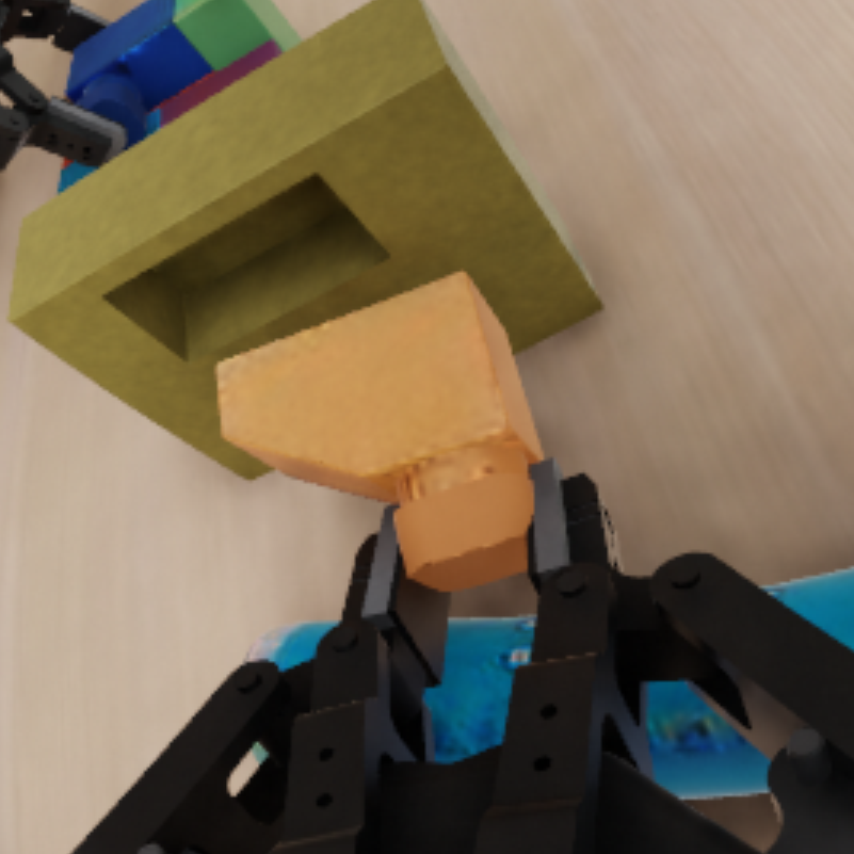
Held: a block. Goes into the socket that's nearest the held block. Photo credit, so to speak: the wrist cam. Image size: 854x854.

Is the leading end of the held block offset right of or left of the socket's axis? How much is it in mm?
right, 24.9 mm
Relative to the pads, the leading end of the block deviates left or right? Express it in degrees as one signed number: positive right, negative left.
-2.5
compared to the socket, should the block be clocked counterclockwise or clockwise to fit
counterclockwise
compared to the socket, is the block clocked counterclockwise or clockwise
clockwise
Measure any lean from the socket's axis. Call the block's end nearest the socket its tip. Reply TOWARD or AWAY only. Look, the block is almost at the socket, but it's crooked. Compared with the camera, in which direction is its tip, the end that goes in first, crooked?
TOWARD
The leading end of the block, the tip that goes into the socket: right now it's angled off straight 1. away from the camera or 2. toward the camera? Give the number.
2
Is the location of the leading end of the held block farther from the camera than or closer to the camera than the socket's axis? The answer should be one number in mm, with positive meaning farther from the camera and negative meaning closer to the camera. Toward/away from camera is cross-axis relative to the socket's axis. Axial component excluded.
0.7
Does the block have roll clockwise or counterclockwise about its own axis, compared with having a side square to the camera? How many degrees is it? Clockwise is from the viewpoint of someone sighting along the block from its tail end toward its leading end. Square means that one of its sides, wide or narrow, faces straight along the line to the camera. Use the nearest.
counterclockwise, 18.4°
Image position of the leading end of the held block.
[363, 347]
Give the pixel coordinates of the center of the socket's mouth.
[245, 277]
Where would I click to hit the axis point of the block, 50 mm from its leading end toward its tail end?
[407, 553]
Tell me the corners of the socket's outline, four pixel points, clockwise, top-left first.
[100, 296], [316, 171], [392, 256], [188, 364]
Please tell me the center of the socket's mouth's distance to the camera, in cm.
22.4 cm
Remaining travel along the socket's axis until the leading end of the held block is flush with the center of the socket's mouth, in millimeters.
26.6 mm
